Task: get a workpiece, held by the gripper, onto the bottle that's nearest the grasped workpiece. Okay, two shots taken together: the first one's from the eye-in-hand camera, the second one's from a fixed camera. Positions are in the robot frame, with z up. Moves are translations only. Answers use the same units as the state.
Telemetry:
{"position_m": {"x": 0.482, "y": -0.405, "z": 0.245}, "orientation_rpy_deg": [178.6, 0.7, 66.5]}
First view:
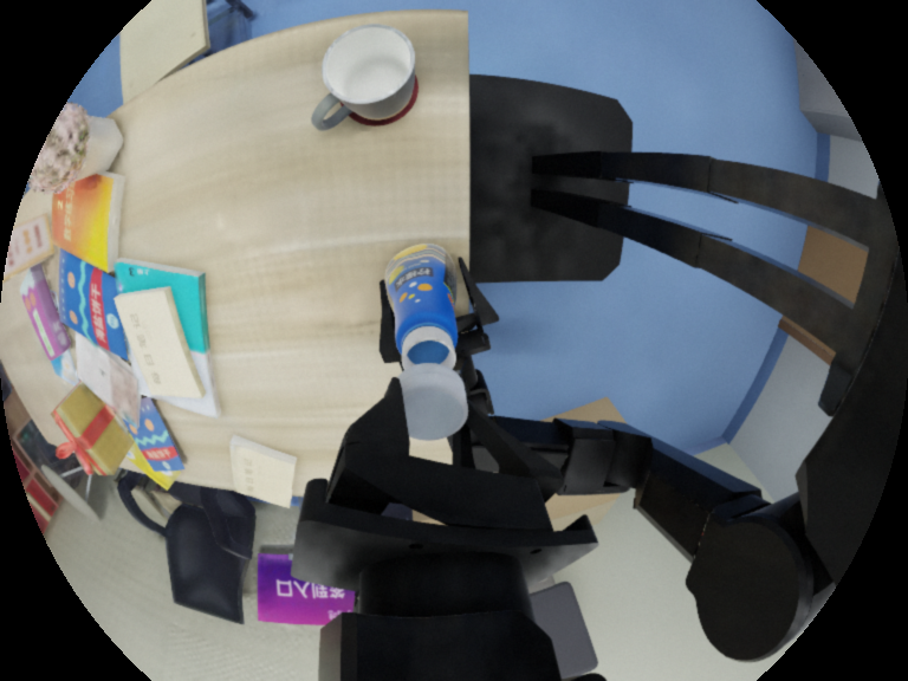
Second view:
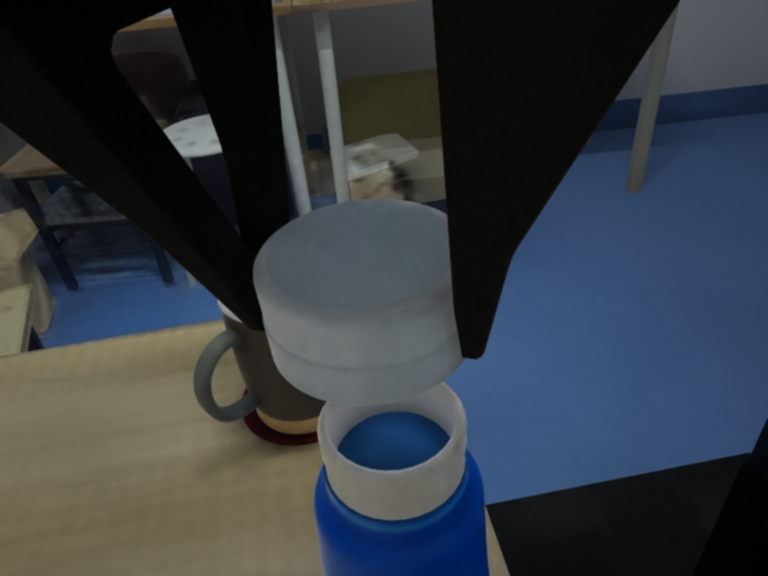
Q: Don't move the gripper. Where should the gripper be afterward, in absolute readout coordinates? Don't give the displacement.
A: {"x": 0.482, "y": -0.405, "z": 0.245}
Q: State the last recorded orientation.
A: [178.6, 0.7, 66.5]
